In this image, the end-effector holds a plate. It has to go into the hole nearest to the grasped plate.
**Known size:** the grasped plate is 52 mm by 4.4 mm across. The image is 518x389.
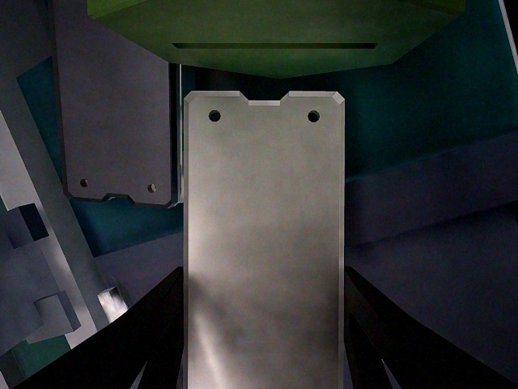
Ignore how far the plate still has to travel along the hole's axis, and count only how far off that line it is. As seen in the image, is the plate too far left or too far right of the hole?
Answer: Too far left
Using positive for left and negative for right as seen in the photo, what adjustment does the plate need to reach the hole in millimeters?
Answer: -1.9 mm
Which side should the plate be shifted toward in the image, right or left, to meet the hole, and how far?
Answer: Right, 1.9 mm
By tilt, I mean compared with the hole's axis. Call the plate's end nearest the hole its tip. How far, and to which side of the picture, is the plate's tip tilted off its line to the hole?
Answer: 1.5° to the left
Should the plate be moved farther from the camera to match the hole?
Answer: No
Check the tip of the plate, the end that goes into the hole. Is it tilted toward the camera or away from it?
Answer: Away from it
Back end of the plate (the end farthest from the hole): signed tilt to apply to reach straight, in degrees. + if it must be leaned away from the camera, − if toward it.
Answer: 10.6°
